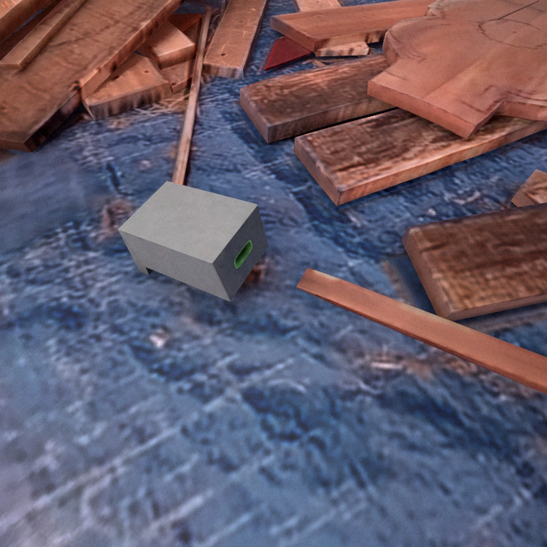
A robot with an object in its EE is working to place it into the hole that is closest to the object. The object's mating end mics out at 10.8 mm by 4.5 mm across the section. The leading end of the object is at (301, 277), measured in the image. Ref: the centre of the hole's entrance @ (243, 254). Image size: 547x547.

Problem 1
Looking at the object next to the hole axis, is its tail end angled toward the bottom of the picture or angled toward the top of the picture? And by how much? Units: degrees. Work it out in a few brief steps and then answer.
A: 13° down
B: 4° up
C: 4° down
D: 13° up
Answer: Leading end at (301, 277)
50 mm back along its center line: (431, 331)
If it were straight, that would be at (436, 322)
The difference has a component of 9.7 px toward the bottom of the picture
At about 2.93 px/mm, that's 9.7 / 2.93 = 3.3 mm
Its tail end leans asin(3.3 / 50) = 4° that way, so its leading end points toward the top of the picture
Final answer: C
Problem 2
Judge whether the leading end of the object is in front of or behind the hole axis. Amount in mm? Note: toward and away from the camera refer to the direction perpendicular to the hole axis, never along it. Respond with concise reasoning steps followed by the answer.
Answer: Leading end at (301, 277), hole at (243, 254)
Gap along the axis ≈ 26.4 mm
Pushed straight in, it lands at (246, 258)
Its miss has a component of 4.0 px away from the viewer
Scale that way ≈ 1.2 px/mm
Offset = 4.0 / 1.2 = 3.3 mm
Final answer: behind, 3.3 mm
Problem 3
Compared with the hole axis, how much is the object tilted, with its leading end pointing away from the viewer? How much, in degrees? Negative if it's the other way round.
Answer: -7
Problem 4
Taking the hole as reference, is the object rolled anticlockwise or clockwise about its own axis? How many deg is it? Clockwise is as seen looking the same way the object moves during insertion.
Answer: clockwise, 1°
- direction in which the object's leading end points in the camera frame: [-0.88, -0.37, 0.29]
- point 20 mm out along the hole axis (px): (285, 268)
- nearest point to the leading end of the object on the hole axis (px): (300, 273)
